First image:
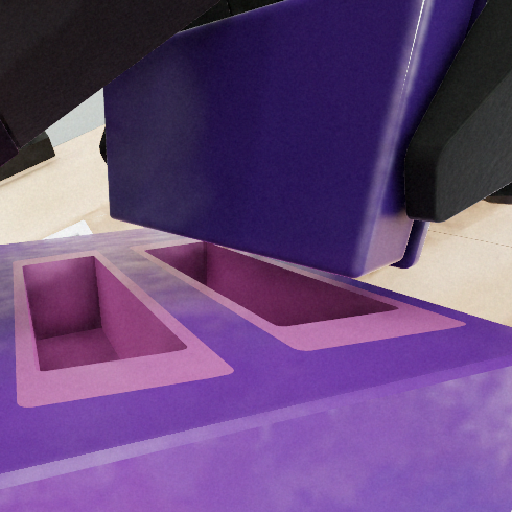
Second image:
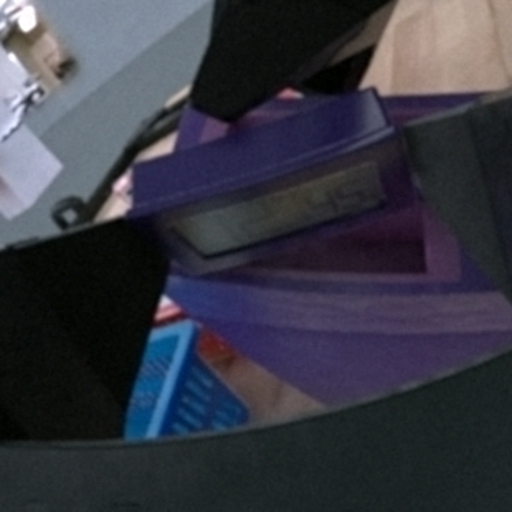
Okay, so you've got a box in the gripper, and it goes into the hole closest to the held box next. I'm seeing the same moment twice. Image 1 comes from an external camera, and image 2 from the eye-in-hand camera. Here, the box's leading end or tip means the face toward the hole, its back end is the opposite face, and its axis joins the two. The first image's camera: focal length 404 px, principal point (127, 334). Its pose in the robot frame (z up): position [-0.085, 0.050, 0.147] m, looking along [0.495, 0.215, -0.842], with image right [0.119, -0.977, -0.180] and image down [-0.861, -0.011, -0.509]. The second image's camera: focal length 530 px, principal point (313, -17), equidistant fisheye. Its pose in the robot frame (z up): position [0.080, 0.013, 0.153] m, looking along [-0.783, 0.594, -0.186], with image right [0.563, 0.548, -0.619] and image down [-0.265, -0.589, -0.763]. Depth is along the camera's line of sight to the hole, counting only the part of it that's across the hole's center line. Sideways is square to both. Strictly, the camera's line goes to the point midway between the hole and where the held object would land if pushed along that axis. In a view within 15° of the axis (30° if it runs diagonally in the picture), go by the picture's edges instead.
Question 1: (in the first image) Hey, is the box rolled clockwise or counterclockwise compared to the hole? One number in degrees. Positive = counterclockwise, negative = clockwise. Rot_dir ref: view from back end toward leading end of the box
20
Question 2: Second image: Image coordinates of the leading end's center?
(295, 220)
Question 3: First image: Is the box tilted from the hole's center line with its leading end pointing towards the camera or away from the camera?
away
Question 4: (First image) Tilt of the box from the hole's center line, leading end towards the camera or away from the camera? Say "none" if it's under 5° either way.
none
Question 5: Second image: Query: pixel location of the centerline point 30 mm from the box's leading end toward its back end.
(255, 158)
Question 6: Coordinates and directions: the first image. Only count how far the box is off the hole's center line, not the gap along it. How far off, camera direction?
2.9 mm too close to the camera.
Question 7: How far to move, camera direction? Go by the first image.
2.9 mm away from the camera.
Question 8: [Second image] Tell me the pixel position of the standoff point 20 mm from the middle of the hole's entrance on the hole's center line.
(291, 203)
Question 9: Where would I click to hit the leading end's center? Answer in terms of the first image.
(225, 240)
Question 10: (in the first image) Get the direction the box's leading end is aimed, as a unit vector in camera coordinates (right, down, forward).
[0.03, 0.89, 0.45]
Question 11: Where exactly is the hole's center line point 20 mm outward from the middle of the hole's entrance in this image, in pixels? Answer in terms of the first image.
(232, 157)
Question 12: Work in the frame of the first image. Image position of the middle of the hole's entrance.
(230, 269)
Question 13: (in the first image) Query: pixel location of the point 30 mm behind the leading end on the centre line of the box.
(241, 39)
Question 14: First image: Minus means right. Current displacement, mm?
1.0 mm
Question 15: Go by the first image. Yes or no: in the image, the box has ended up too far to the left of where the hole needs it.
Yes
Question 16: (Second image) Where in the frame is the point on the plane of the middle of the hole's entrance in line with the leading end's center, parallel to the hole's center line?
(300, 230)
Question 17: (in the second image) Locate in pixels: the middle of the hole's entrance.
(307, 239)
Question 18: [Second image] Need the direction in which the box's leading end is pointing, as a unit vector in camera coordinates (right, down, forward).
[0.24, 0.75, 0.62]
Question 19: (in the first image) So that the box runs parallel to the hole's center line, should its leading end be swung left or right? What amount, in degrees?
right, 3°
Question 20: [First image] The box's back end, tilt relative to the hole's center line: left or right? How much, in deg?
right, 3°
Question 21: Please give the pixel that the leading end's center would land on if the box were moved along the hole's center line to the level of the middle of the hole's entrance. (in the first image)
(225, 273)
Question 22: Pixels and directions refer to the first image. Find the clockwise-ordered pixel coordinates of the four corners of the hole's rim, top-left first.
(141, 249), (205, 241), (401, 308), (284, 330)
